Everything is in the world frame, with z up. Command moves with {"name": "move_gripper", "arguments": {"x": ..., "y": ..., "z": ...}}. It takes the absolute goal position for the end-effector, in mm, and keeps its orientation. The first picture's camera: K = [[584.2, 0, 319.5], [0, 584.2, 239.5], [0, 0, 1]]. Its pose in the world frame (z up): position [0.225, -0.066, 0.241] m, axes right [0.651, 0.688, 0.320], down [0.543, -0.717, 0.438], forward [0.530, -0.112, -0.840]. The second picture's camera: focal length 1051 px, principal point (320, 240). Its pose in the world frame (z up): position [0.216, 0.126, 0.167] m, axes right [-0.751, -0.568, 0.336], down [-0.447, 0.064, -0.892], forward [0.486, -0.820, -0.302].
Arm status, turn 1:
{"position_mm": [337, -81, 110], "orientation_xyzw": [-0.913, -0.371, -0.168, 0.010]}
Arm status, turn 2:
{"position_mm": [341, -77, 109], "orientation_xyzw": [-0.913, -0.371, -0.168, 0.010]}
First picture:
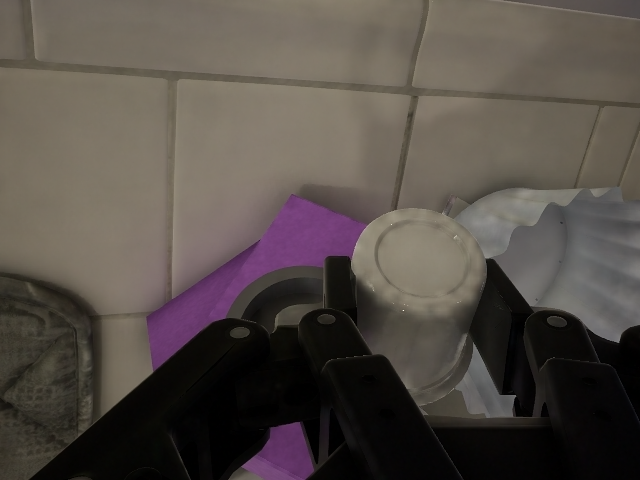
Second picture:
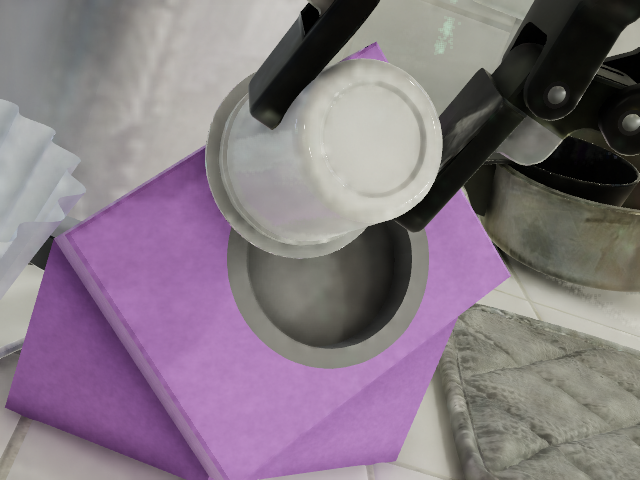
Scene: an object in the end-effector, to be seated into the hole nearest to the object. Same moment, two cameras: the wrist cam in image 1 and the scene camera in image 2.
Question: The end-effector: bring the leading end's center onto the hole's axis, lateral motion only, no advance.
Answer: {"name": "move_gripper", "arguments": {"x": 320, "y": -90, "z": 91}}
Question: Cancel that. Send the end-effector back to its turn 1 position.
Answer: {"name": "move_gripper", "arguments": {"x": 337, "y": -81, "z": 110}}
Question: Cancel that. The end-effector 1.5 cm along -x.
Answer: {"name": "move_gripper", "arguments": {"x": 326, "y": -77, "z": 109}}
